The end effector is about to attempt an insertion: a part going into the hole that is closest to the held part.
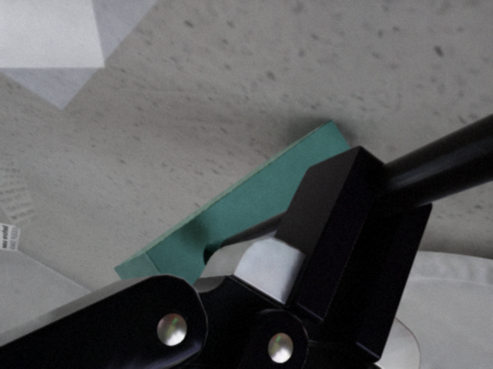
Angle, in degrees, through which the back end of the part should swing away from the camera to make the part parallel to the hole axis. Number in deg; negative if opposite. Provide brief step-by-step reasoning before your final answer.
If it were straight, the part would be seen about 31° from end-on
It's seen about 30° from end-on
Its back end leans 31 - 30 = 1° toward the camera, so its leading end points away from the camera
Answer: +1
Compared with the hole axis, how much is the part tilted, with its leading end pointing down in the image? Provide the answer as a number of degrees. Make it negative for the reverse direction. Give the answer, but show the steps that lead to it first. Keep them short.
Leading end at (231, 254)
50 mm back along its center line: (328, 215)
If it were straight, that would be at (331, 218)
The difference has a component of 4.4 px up in the image
At about 4.18 px/mm, that's 4.4 / 4.18 = 1.1 mm
Its back end leans asin(1.1 / 50) = 1° that way, so its leading end points down in the image
Answer: +1
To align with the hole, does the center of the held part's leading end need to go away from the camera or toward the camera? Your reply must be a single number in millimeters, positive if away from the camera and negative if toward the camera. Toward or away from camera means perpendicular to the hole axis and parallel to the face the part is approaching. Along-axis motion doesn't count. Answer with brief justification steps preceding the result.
Leading end at (231, 254), hole at (220, 257)
Gap along the axis ≈ 11.1 mm
Pushed straight in, it lands at (215, 259)
Its miss has a component of 6.0 px toward the camera
Scale that way ≈ 2.57 px/mm
Offset = 6.0 / 2.57 = 2.3 mm
Answer: +2.3
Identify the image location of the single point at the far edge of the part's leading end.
(244, 249)
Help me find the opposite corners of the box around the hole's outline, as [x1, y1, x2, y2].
[203, 238, 238, 277]
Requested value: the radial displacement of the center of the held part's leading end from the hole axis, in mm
2.3 mm
